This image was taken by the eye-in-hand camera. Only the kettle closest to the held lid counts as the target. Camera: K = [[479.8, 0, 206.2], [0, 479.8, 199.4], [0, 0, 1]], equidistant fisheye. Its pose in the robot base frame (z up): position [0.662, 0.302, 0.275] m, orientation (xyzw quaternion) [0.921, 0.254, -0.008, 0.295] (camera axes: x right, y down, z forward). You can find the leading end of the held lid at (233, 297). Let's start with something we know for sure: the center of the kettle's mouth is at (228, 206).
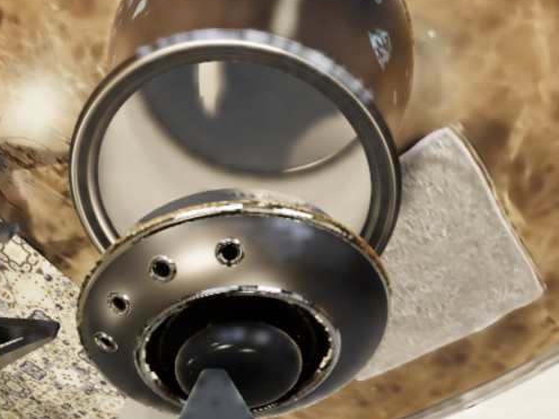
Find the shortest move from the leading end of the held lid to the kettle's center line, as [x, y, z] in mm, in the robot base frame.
[-13.1, 16.9, 0.0]
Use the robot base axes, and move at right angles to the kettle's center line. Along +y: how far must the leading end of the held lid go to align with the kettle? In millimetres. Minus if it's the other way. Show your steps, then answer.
Move right ≈ -6.2 mm, along [0.93, 0.36, 0.00]
Move to the far side ≈ -20.5 mm, along [0.36, -0.93, 0.00]
y: -6.2 × 0.36 + -20.5 × -0.93 = 16.8 mm
Final answer: +16.8
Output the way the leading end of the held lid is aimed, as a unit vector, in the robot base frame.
[-0.15, -0.09, -0.98]
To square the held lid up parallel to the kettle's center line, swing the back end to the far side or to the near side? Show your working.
Leading end at (233, 297)
20 mm back along its center line: (237, 355)
If it were straight, that would be at (223, 355)
The difference has a component of 1.4 px to the near side
At about 2.56 px/mm, that's 1.4 / 2.56 = 0.5 mm
Its back end leans asin(0.5 / 20) = 1° that way, so its leading end points to the far side
Final answer: far side
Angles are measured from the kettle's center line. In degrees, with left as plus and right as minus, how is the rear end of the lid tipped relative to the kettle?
-10°
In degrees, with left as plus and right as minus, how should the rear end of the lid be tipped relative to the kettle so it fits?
+10°
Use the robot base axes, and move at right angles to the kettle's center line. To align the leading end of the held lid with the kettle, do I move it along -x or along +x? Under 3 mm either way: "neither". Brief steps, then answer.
Move right ≈ -6.2 mm, along [0.93, 0.36, 0.00]
Move to the far side ≈ -20.5 mm, along [0.36, -0.93, 0.00]
x: -6.2 × 0.93 + -20.5 × 0.36 = -13.1 mm
Final answer: -x
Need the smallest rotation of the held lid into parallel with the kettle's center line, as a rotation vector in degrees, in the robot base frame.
[5, -9, 0]
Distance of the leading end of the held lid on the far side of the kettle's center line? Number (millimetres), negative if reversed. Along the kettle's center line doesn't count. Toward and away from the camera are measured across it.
+20.5
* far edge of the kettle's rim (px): (208, 314)
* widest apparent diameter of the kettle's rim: 311 px
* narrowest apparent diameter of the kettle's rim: 262 px
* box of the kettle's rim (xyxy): [79, 50, 389, 317]
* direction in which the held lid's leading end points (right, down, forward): [-0.01, -0.54, 0.84]
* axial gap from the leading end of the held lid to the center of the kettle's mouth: 12.2 mm
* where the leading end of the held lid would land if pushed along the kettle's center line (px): (238, 268)
